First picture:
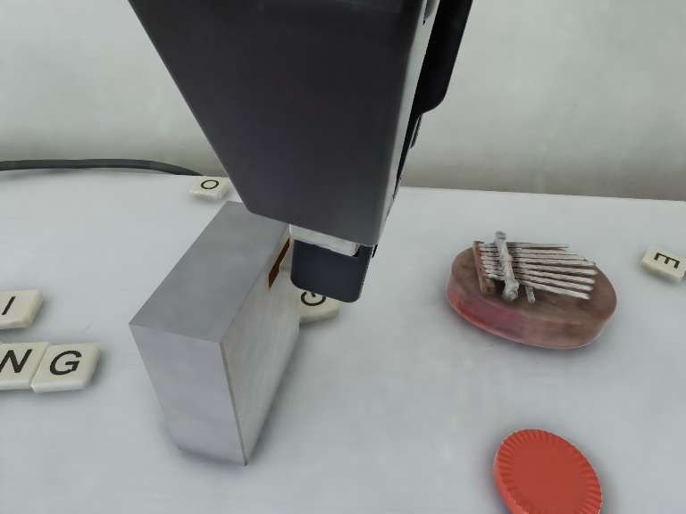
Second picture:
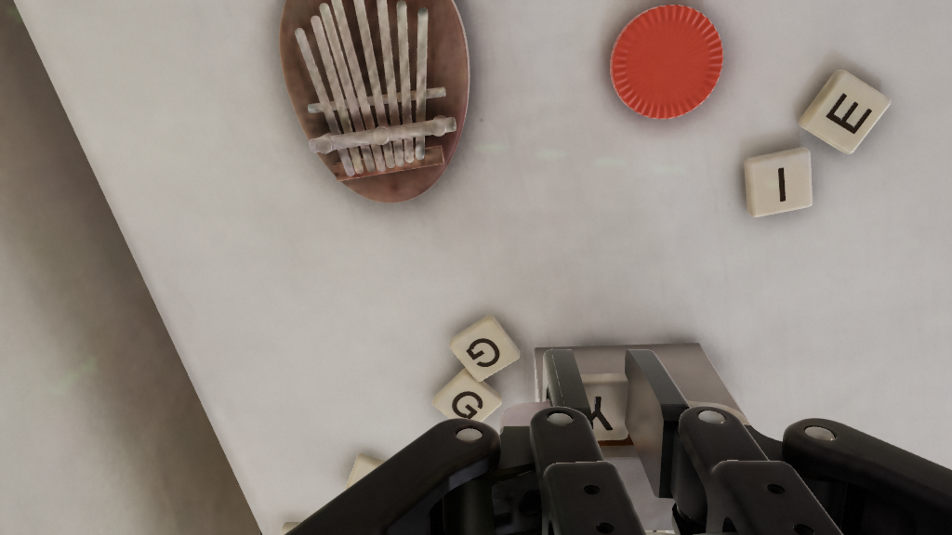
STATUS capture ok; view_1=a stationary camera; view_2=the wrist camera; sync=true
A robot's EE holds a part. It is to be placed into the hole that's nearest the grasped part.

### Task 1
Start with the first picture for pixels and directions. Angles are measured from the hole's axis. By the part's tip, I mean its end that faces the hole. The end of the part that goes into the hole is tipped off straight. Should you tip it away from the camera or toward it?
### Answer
toward
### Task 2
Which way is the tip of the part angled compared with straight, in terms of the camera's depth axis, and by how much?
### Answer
Away from the camera, 3°
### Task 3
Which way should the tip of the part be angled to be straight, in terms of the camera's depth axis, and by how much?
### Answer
Toward the camera, 3°
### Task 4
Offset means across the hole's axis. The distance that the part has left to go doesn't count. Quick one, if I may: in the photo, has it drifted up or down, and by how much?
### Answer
Up, 3.7 mm
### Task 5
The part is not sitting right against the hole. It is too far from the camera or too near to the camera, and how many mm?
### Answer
Too far from the camera, by 2.4 mm.
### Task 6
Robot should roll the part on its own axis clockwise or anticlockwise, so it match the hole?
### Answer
clockwise
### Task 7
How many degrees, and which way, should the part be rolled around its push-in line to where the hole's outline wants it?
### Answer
5° clockwise.
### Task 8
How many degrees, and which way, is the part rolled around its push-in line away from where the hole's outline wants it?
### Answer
5° counterclockwise.
